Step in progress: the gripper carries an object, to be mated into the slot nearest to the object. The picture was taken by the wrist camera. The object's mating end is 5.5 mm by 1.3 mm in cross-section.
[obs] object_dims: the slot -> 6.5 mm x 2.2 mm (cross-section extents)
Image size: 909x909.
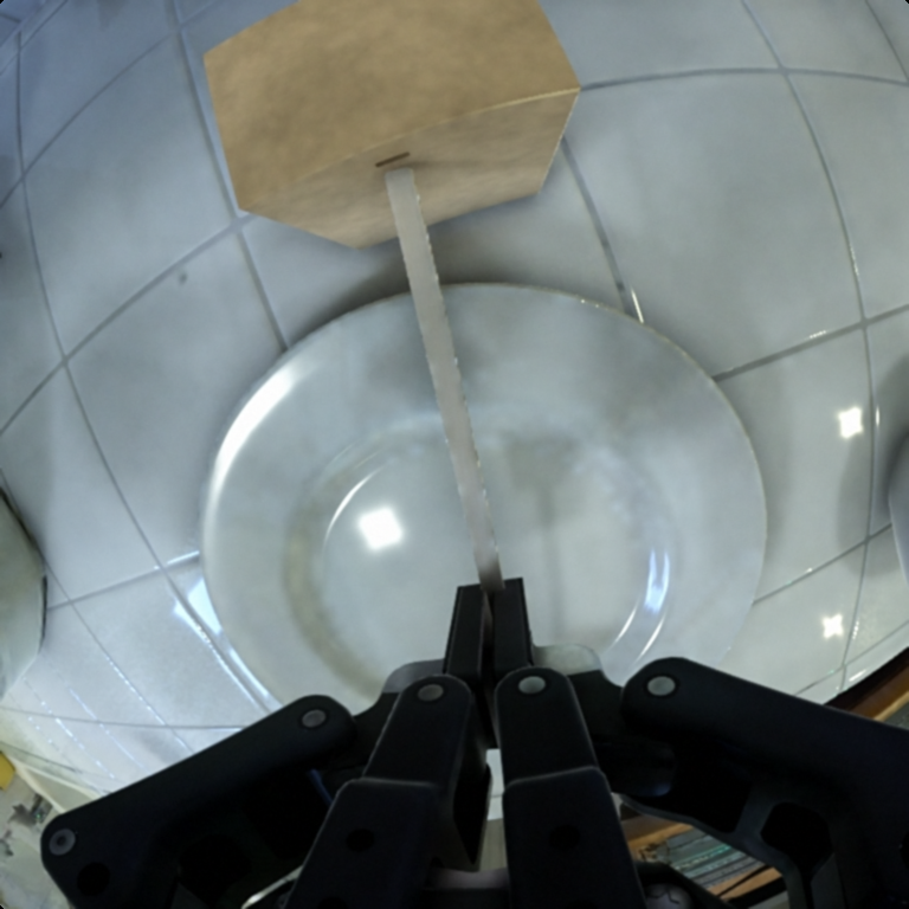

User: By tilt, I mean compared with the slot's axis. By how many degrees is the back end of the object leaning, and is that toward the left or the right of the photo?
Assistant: 5°, toward the left.
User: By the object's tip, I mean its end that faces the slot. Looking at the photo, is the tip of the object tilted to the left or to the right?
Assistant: To the right.
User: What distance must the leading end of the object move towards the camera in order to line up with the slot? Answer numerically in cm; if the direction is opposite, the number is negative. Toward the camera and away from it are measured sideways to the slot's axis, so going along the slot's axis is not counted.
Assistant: 0.43
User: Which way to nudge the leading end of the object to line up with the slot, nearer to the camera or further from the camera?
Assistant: nearer
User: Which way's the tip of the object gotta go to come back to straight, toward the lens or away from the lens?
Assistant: Away
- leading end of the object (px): (397, 170)
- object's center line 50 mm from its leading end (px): (454, 422)
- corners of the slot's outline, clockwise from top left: (373, 164), (408, 151), (410, 155), (376, 167)
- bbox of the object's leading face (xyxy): [383, 165, 412, 175]
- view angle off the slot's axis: 68°
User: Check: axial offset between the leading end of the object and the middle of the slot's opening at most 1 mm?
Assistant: yes
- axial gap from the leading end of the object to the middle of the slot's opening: 0.08 cm
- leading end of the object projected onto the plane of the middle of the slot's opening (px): (396, 166)
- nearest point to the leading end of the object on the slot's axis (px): (393, 163)
